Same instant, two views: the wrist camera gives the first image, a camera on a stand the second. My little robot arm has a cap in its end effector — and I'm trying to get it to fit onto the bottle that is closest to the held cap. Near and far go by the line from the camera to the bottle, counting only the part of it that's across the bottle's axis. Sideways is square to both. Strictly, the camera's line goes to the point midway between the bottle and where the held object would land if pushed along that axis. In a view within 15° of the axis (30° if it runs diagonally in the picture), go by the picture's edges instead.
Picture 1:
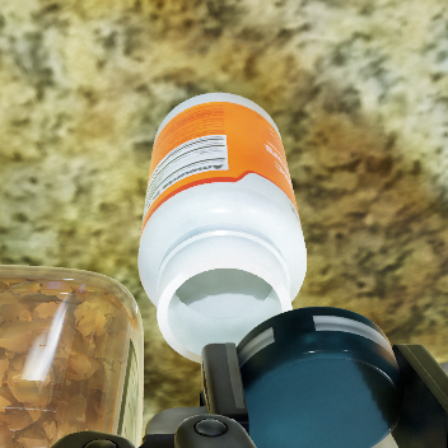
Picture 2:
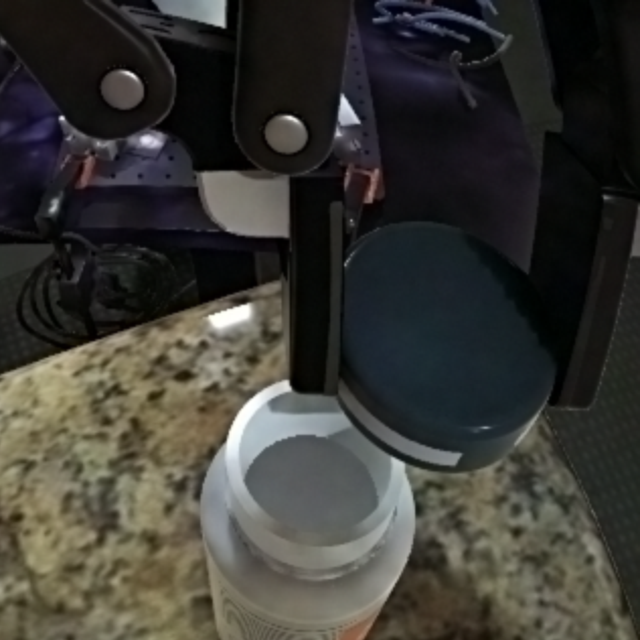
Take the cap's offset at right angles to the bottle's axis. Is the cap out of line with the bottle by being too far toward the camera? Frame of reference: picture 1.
Yes

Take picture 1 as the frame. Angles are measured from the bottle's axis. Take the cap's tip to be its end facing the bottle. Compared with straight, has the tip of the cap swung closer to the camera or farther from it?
closer

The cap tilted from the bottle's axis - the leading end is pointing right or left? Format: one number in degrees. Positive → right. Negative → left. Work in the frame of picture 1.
-1

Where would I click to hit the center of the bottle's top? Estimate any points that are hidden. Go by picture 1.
x=224, y=315

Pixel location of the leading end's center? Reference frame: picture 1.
x=310, y=367

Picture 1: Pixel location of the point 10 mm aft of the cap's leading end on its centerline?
x=317, y=400

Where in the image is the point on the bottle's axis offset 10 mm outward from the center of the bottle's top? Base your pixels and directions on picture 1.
x=225, y=340

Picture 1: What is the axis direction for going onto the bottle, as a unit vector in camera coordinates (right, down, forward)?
[-0.03, -0.51, 0.86]

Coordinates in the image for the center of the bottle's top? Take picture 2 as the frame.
x=315, y=457

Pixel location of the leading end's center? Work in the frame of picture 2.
x=431, y=363

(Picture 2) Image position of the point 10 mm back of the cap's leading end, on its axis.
x=442, y=329

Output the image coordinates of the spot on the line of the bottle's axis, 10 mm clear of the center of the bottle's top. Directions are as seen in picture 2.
x=318, y=430

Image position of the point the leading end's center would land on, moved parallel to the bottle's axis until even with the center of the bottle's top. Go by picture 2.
x=408, y=439

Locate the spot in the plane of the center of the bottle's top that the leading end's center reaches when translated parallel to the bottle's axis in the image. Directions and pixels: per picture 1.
x=298, y=302
